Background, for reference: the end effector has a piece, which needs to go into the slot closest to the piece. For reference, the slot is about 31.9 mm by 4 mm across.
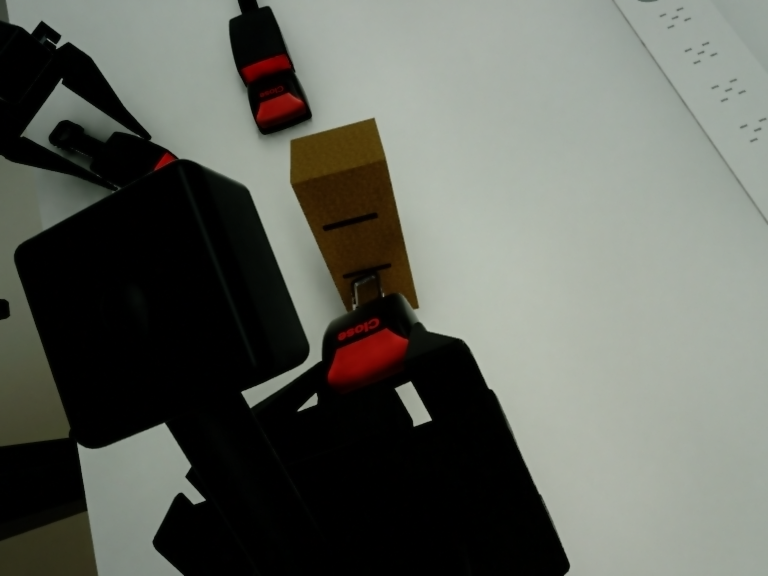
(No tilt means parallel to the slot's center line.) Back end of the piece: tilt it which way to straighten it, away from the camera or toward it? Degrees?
Away from the camera, 12°

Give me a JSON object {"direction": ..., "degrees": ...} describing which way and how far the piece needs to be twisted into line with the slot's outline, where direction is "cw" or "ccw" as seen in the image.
{"direction": "cw", "degrees": 12}

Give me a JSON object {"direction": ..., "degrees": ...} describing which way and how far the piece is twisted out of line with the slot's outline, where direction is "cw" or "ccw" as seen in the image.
{"direction": "ccw", "degrees": 12}

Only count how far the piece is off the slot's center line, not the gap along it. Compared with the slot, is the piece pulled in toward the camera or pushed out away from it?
Pushed out

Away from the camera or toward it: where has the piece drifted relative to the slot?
Away from it

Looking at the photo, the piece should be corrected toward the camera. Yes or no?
Yes

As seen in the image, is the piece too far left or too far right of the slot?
Too far left

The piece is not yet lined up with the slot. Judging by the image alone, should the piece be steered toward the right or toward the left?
Toward the right
